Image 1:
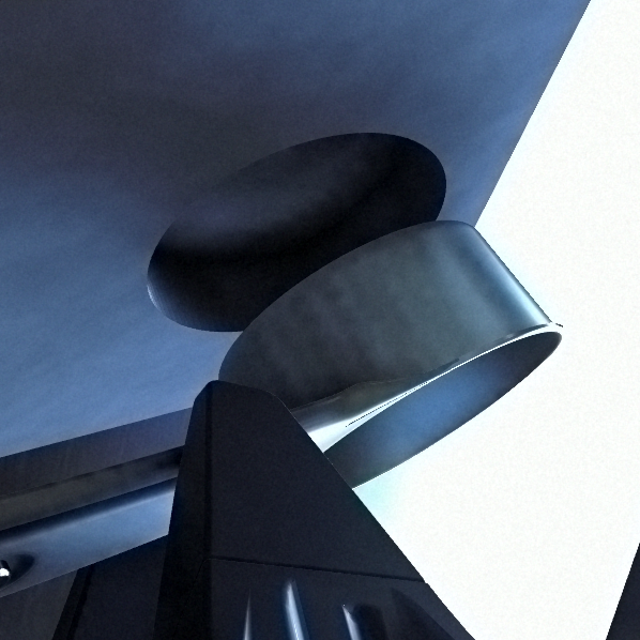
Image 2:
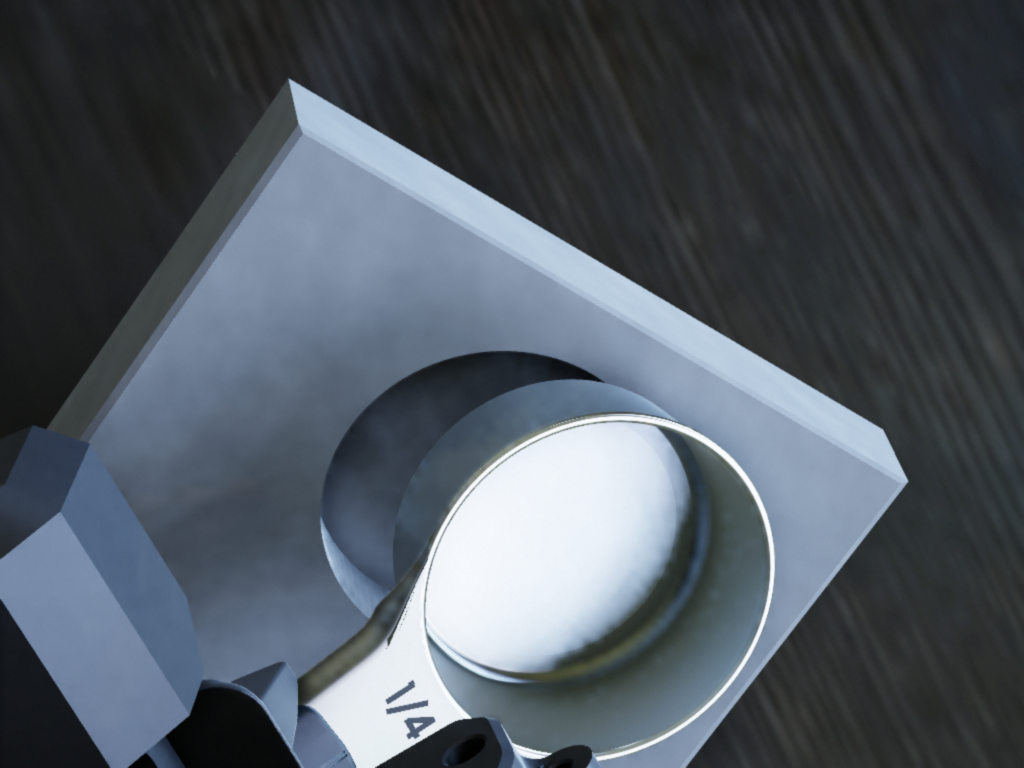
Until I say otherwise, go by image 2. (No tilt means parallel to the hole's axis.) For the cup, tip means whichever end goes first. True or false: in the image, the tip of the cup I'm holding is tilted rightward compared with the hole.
False
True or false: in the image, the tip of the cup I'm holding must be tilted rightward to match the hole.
True
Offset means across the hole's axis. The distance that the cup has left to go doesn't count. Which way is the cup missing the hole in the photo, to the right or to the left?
It's missing it to the right.
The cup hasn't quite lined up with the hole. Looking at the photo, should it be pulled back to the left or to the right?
It should be pulled back to the left.
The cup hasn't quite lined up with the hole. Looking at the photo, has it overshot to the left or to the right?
It has overshot to the right.
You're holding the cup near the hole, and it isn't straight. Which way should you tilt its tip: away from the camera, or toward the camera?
toward
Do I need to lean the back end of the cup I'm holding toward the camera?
No.
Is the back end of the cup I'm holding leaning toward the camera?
Yes.
